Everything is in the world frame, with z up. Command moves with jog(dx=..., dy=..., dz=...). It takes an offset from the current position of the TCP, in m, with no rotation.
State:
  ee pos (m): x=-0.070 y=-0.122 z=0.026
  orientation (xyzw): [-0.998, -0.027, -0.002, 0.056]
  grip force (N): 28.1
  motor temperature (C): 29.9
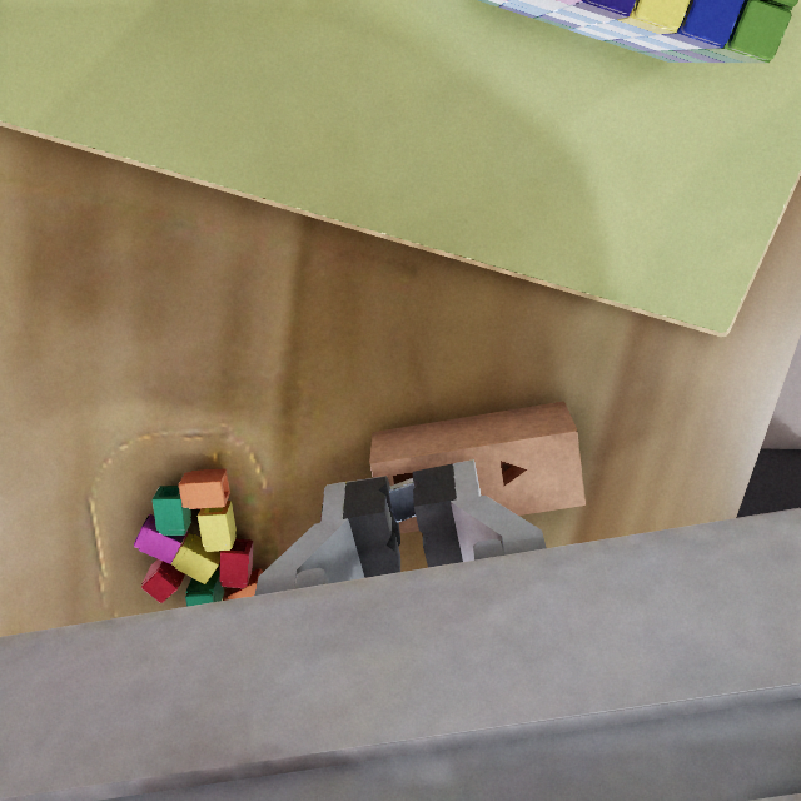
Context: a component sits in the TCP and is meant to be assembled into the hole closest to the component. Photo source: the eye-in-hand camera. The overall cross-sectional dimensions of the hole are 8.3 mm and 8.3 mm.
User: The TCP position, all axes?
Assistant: x=-0.070 y=-0.122 z=0.026

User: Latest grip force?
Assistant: 28.1 N

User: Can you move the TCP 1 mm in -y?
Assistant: jog(dx=0.000, dy=-0.001, dz=0.000)

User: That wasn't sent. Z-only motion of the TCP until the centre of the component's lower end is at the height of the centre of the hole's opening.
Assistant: jog(dx=0.000, dy=0.000, dz=-0.004)
